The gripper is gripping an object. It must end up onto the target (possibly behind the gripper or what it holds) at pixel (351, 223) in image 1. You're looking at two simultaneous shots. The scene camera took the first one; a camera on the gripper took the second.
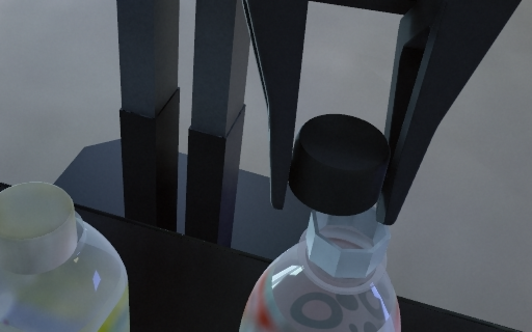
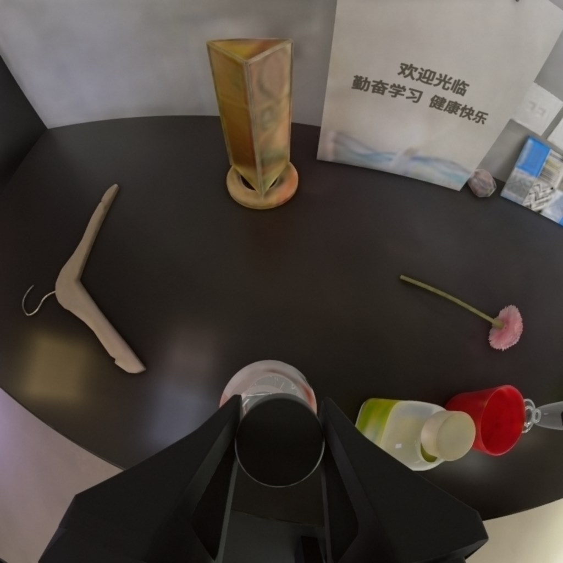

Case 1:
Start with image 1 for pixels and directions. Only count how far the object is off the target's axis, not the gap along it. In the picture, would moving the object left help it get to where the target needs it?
No
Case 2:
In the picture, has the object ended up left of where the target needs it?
Yes
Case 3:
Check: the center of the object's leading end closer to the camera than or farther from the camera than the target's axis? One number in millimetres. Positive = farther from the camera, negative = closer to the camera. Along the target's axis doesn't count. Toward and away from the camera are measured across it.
+0.3
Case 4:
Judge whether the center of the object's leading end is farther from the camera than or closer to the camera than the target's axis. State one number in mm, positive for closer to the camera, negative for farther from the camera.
-0.3
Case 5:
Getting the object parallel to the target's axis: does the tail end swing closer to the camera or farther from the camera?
Closer
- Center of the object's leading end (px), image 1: (334,182)
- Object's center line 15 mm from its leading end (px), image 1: (342,143)
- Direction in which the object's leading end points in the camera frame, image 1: [-0.12, 0.79, 0.60]
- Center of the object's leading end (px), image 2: (280,434)
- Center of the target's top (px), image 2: (260,423)
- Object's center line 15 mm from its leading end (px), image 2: (279,445)
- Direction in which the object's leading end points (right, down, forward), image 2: [0.01, 0.29, 0.96]
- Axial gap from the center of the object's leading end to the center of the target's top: 15.6 mm
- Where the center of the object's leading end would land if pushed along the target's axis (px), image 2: (280,428)
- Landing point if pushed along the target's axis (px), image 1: (326,215)
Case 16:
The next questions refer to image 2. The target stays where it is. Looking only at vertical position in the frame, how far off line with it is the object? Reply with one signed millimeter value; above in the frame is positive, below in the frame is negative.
-2.1 mm
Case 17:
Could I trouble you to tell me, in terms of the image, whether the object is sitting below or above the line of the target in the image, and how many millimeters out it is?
Below, 2.1 mm
